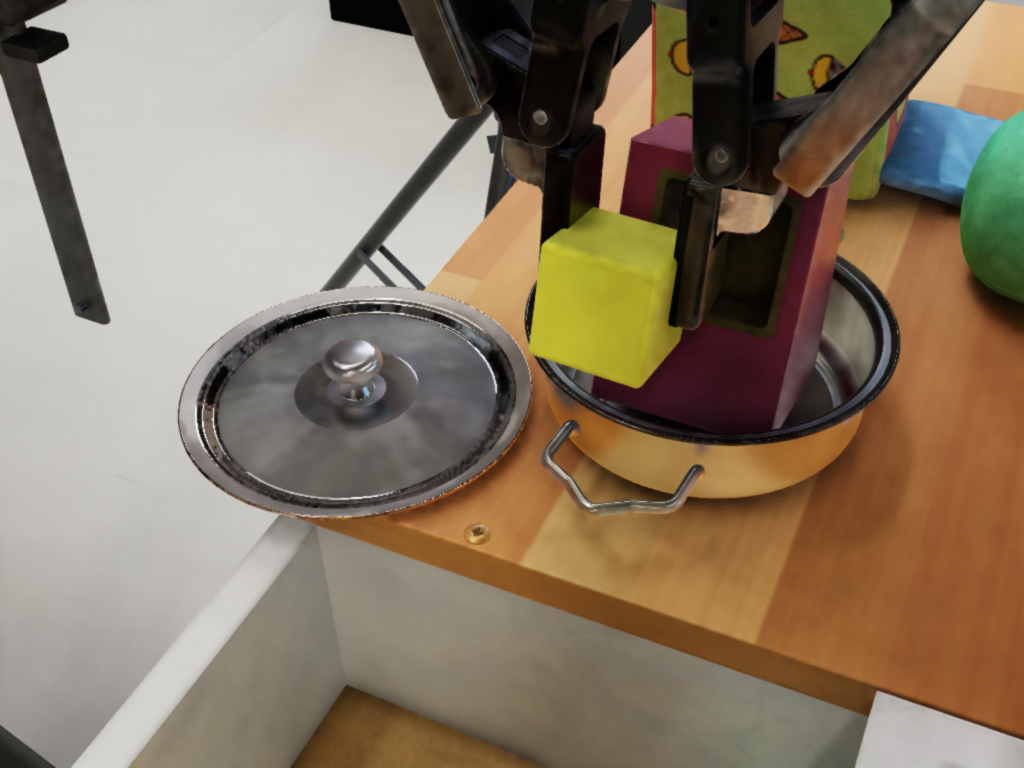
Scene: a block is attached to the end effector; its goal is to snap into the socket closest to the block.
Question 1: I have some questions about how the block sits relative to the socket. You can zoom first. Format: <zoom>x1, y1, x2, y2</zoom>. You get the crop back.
<zoom>500, 0, 970, 470</zoom>
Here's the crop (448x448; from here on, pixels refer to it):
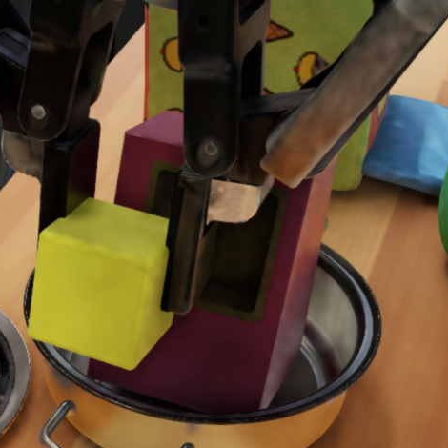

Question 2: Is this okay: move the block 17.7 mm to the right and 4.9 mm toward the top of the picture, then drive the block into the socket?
Not yet. Tilt the block's back end 4.7° toward the top of the picture, pivoting on its leading end. Then make that move, and push it straight in.

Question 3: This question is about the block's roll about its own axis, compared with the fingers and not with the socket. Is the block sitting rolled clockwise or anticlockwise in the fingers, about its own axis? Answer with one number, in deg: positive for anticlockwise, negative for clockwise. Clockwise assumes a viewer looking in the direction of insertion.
-1.3

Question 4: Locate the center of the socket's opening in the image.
(206, 241)

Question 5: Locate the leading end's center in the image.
(129, 261)

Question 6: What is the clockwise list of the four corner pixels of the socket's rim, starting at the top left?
(159, 168), (280, 196), (253, 314), (139, 284)

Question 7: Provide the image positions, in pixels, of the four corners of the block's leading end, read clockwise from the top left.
(85, 194), (192, 223), (172, 326), (71, 295)

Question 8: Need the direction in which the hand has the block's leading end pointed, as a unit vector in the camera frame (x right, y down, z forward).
[0.44, -0.42, 0.80]

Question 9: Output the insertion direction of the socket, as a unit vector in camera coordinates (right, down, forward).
[0.42, -0.35, 0.84]

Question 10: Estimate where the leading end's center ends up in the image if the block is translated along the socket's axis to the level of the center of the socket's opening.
(140, 251)
